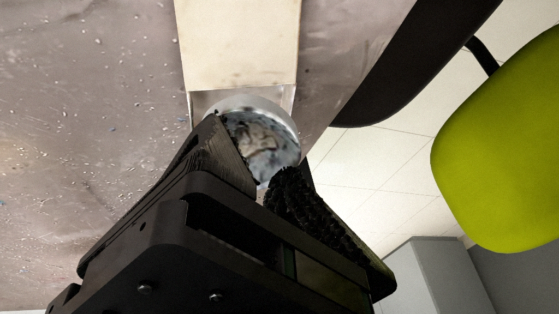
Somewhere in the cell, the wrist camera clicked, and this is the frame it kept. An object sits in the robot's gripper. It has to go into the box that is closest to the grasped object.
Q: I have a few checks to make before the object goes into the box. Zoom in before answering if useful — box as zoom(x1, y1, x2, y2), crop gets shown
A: zoom(180, 10, 370, 200)
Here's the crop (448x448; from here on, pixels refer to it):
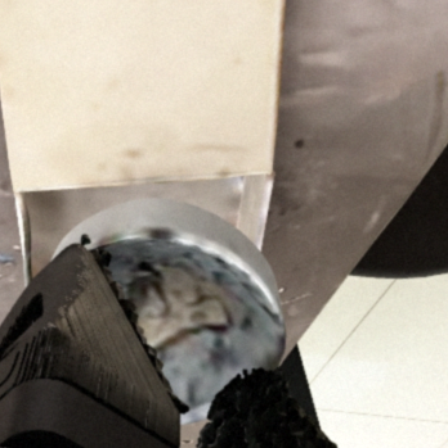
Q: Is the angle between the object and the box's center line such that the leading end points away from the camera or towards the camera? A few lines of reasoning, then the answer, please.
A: Leading end at (167, 293)
10 mm back along its center line: (163, 327)
If it were straight, that would be at (175, 332)
The difference has a component of 5.4 px towards the camera
At about 2.92 px/mm, that's 5.4 / 2.92 = 1.8 mm
Its tail end leans asin(1.8 / 10) = 10° that way, so its leading end points away from the camera
So: away
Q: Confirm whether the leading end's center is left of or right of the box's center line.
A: right
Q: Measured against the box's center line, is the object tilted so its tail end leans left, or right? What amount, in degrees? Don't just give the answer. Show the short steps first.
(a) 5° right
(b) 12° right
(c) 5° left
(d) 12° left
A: Leading end at (167, 293)
10 mm back along its center line: (163, 327)
If it were straight, that would be at (175, 332)
The difference has a component of 10.4 px left
At about 5.0 px/mm, that's 10.4 / 5.0 = 2.1 mm
Its tail end leans asin(2.1 / 10) = 12° that way, so its leading end points right
So: d
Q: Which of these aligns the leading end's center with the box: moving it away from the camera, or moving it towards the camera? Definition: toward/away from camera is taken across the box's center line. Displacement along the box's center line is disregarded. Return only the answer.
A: away
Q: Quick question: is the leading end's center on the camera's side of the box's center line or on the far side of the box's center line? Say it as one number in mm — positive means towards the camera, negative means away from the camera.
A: 8.5
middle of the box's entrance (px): (144, 264)
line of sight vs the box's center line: 50°
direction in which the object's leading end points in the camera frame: [0.04, -0.71, 0.71]
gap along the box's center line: 15.8 mm
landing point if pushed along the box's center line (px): (157, 237)
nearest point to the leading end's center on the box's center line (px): (154, 321)
